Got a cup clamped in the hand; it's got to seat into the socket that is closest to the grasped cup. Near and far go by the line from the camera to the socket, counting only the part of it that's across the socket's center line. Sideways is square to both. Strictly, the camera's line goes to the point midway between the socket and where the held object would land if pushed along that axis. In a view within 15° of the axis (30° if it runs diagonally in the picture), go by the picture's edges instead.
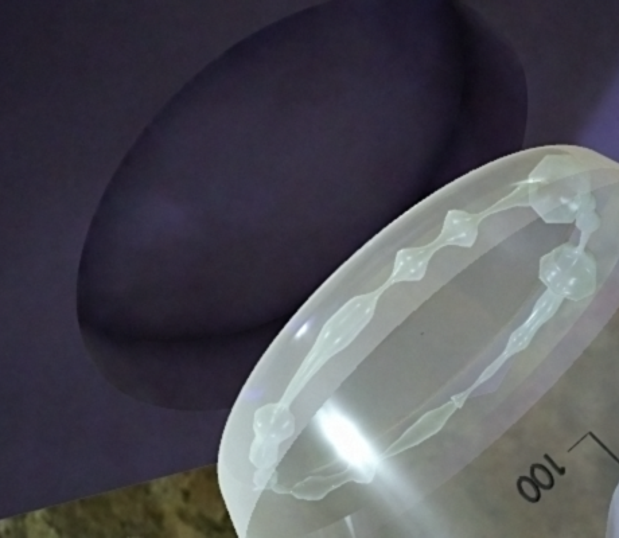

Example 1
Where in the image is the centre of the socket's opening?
[326, 226]
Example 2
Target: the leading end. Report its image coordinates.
[414, 323]
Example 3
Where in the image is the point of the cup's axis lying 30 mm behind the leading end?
[565, 490]
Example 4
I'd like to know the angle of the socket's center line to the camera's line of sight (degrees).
53°
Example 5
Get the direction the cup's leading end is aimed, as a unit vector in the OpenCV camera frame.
[-0.63, -0.68, 0.39]
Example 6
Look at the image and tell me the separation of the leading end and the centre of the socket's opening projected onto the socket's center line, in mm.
18.9 mm
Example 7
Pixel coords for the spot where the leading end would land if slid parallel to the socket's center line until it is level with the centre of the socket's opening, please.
[341, 238]
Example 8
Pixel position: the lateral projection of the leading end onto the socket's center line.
[400, 312]
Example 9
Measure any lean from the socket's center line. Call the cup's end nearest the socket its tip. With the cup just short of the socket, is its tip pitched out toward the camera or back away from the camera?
Out toward the camera
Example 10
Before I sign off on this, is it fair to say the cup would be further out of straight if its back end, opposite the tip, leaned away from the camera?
Yes
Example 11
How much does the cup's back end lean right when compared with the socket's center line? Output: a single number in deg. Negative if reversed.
+1
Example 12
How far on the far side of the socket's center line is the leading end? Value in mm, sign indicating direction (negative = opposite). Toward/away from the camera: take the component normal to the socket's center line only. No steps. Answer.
+4.7
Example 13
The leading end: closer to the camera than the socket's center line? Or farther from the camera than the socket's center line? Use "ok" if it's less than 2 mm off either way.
farther
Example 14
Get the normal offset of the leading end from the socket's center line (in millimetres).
4.7 mm
